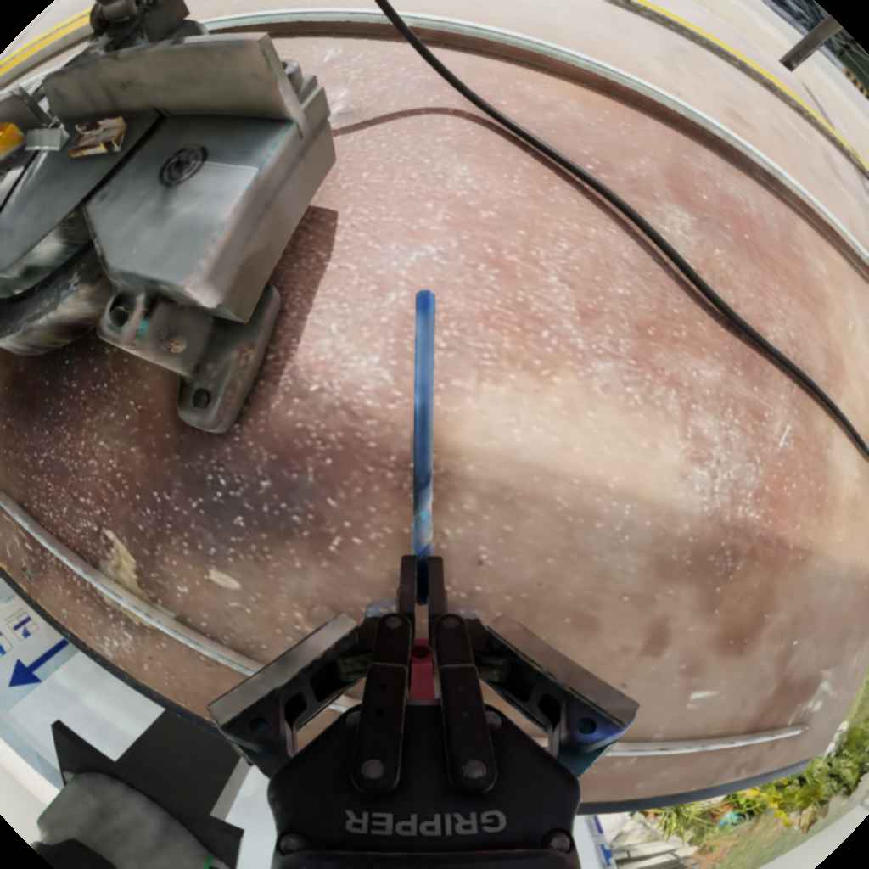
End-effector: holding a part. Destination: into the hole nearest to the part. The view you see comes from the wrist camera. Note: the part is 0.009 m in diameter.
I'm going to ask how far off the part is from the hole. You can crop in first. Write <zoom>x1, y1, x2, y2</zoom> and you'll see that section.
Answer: <zoom>330, 540, 490, 700</zoom>
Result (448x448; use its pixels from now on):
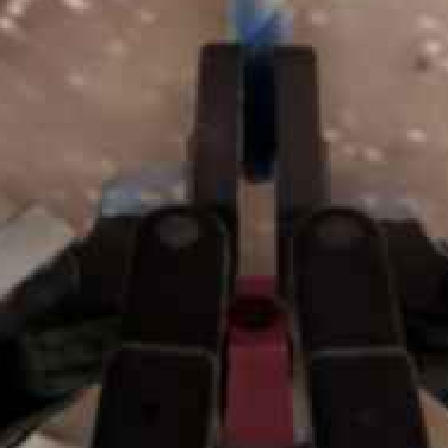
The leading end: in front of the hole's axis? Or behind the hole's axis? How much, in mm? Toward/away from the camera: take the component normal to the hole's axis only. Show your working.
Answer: Leading end at [257, 178], hole at [252, 312]
Gap along the axis ≈ 32.8 mm
Pushed straight in, it lands at [255, 319]
Its miss has a component of 6.6 px toward the viewer
Scale that way ≈ 3.47 px/mm
Offset = 6.6 / 3.47 = 1.9 mm
Answer: 1.9 mm in front
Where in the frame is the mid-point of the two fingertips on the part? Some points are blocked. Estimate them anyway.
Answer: [258, 87]
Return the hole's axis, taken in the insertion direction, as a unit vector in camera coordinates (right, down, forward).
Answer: [-0.03, 0.98, 0.18]
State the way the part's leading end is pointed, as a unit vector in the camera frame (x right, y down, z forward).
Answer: [-0.02, 0.99, 0.16]
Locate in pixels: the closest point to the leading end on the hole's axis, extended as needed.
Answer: [254, 172]
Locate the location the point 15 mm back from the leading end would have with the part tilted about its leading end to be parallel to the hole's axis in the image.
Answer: [259, 104]
